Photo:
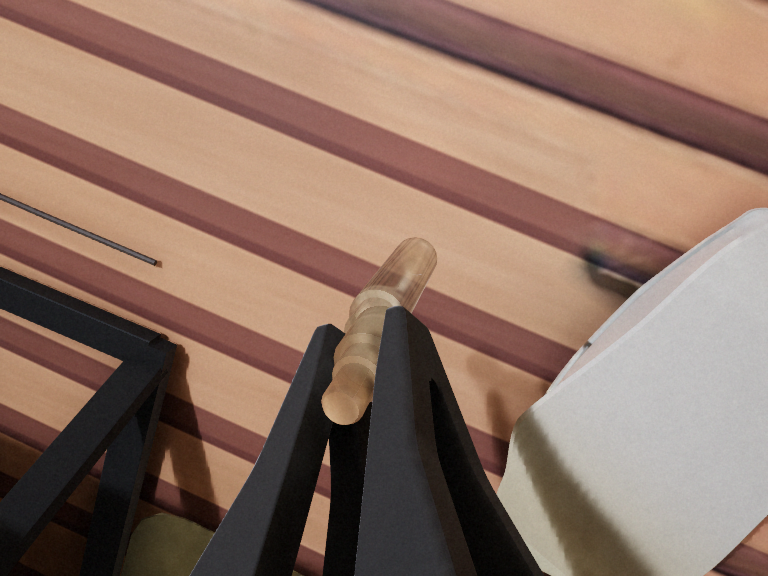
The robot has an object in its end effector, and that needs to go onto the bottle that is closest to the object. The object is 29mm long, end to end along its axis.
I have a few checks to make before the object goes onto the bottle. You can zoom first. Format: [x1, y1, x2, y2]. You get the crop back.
[300, 290, 490, 480]
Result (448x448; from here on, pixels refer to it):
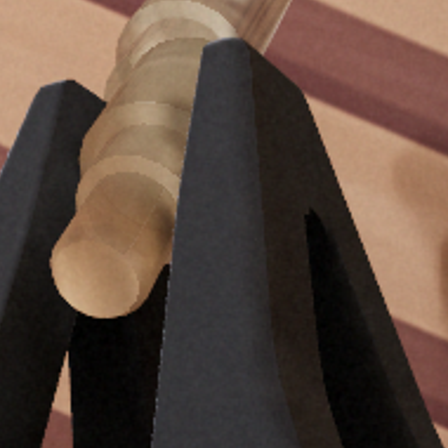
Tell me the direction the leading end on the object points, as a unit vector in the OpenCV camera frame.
[0.27, -0.39, 0.88]
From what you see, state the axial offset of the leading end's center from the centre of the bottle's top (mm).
4 mm
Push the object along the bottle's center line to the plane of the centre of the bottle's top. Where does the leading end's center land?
(207, 90)
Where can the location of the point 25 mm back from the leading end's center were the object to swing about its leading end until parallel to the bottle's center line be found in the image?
(128, 223)
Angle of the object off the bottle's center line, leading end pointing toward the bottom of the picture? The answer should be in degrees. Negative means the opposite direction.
-6
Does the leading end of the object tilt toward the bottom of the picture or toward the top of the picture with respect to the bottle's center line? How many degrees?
up, 6°
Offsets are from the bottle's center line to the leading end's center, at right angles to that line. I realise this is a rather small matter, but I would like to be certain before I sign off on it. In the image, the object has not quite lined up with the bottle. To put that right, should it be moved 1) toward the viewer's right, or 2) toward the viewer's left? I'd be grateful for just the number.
2
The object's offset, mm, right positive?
5 mm
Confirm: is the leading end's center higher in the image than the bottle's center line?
yes
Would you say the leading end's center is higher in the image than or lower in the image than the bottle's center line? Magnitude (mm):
higher, 2 mm
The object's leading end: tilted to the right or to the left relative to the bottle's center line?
right
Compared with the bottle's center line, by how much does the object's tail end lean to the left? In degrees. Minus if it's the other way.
+3
